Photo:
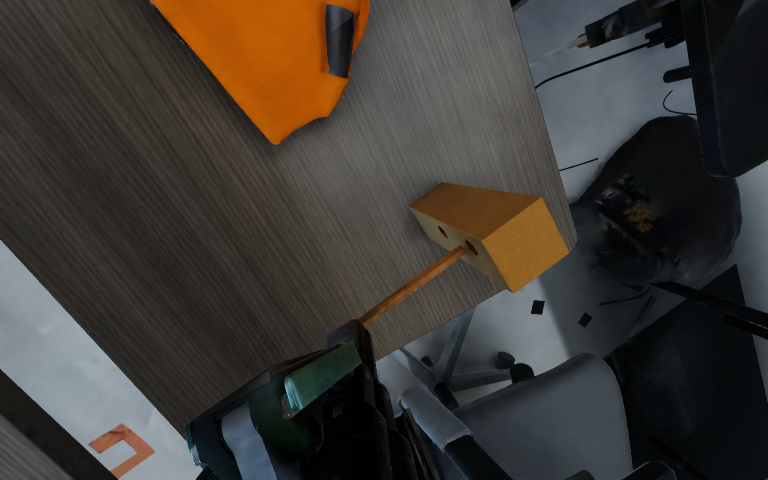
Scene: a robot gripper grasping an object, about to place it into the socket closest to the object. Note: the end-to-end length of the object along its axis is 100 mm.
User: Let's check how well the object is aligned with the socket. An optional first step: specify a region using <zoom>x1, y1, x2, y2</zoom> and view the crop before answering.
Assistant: <zoom>410, 200, 510, 300</zoom>
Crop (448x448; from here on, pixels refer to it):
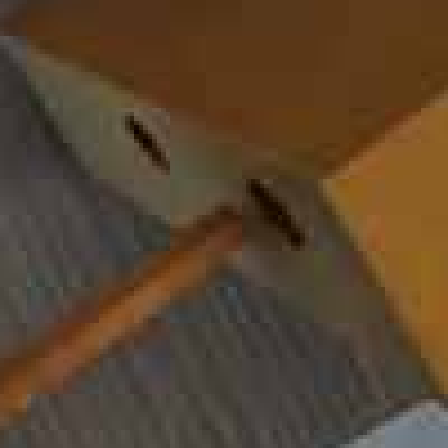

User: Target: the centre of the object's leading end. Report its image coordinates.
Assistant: (239, 219)

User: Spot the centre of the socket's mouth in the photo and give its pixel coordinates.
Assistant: (275, 214)

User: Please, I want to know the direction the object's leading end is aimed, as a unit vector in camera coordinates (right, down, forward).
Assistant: [0.81, -0.58, 0.08]

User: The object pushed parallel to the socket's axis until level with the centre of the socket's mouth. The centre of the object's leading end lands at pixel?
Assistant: (259, 204)

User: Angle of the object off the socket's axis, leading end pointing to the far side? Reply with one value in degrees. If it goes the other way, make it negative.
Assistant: 3.4

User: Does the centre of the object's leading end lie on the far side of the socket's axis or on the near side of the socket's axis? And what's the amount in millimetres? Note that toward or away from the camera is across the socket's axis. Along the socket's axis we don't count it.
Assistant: Unclear from this view: somewhere between 0.0 mm and 12.0 mm to the far side. A closer look or another angle would help.

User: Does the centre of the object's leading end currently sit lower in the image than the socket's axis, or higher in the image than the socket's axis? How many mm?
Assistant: 2.3 mm higher

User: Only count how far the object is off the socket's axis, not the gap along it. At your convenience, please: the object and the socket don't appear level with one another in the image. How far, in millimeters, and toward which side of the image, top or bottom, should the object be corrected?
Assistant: Toward the bottom, 2.3 mm

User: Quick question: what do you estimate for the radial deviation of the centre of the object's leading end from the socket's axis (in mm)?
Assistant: 4.5
